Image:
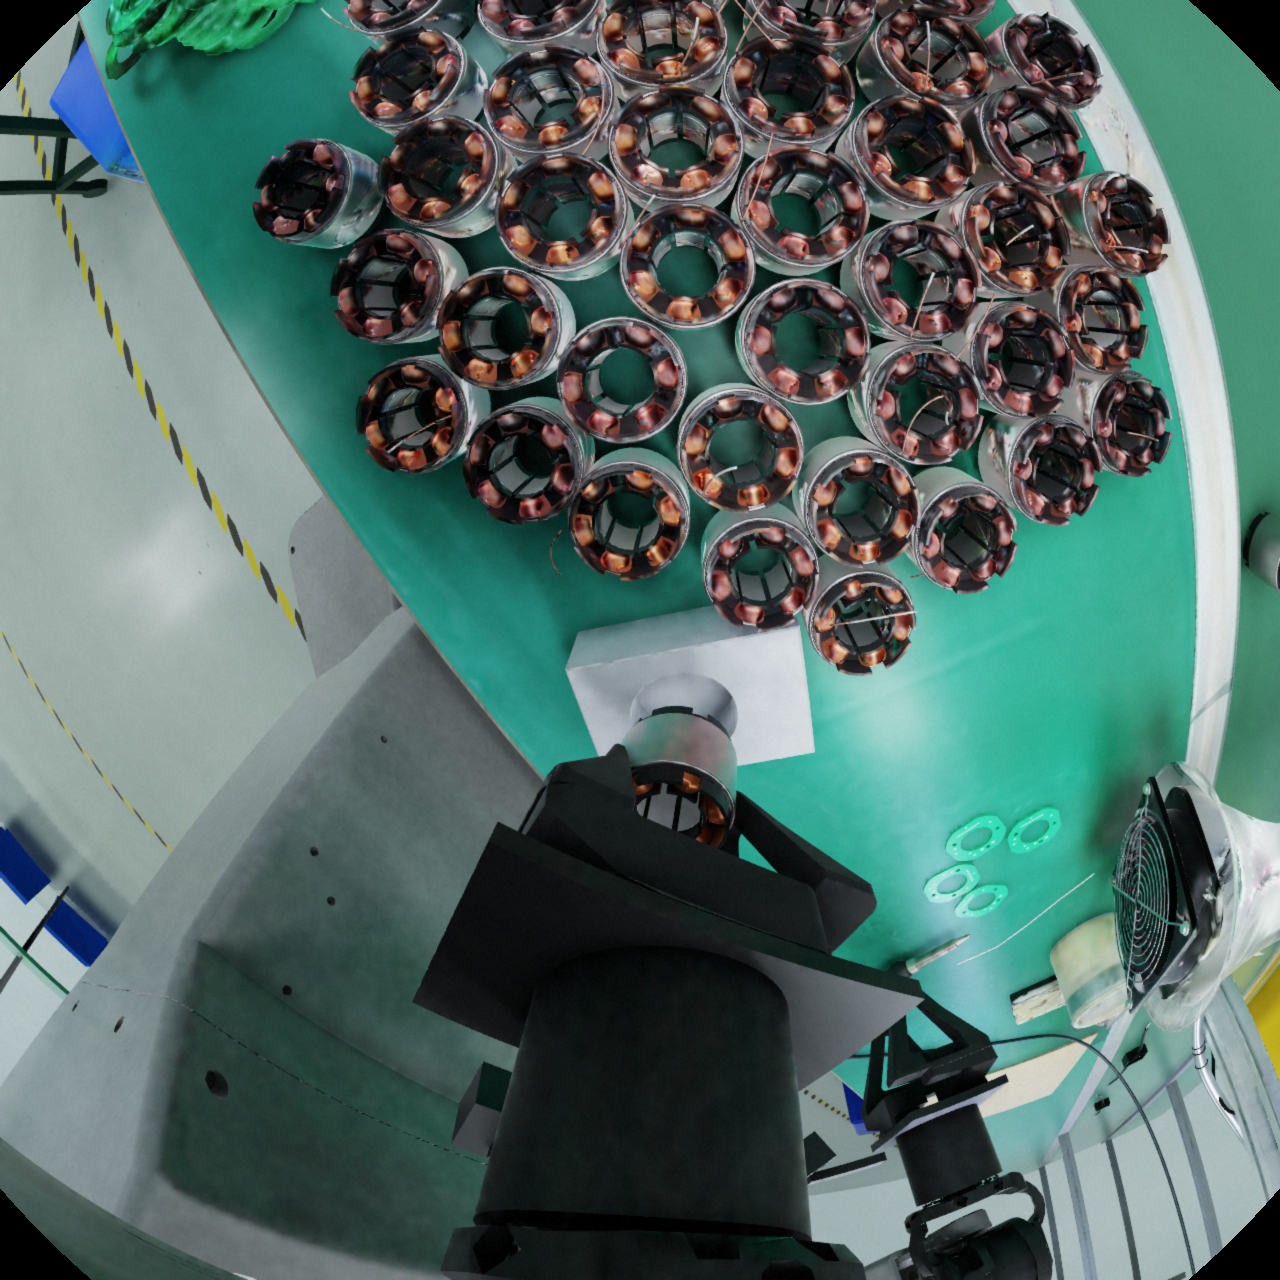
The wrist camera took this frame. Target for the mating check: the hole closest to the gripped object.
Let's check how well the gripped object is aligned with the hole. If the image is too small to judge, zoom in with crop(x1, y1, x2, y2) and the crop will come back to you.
crop(510, 590, 850, 930)
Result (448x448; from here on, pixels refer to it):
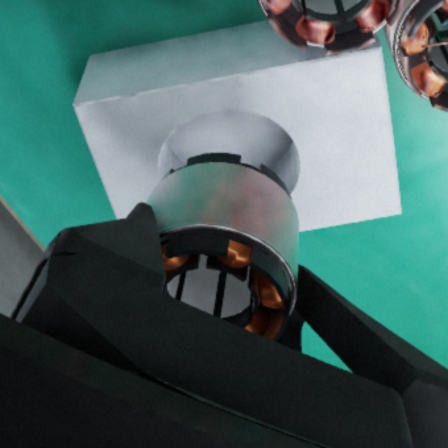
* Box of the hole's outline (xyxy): [158, 108, 300, 222]
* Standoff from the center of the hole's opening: 29 mm
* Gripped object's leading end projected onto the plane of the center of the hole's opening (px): (225,152)
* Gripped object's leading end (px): (223,210)
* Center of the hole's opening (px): (229,168)
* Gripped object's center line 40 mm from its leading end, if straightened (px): (219,312)
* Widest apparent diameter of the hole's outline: 142 px
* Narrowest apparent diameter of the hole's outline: 113 px
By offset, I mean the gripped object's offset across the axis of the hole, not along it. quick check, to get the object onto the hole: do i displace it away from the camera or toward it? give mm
away from the camera, 6 mm
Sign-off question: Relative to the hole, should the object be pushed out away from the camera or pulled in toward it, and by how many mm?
Out away from the camera, 6 mm
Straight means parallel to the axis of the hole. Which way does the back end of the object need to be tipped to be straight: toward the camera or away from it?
The back end needs to be tipped away from the camera.
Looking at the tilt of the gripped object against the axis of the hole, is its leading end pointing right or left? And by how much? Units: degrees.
Right, 4°
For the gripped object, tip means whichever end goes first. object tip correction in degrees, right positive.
-4
